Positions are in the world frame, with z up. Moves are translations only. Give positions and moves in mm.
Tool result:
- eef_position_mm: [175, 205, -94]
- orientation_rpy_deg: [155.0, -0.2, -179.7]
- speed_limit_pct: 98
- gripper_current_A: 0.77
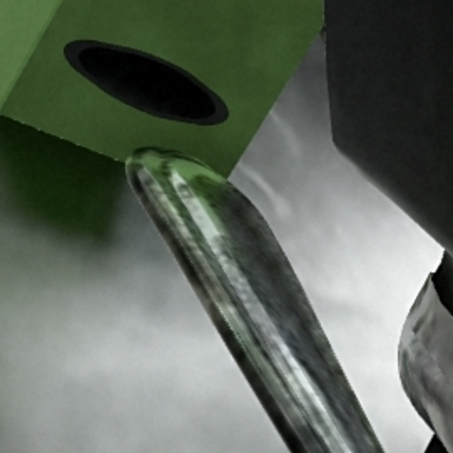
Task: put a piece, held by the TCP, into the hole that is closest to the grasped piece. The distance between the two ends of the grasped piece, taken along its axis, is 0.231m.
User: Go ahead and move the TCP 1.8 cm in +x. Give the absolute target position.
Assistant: [193, 205, -94]
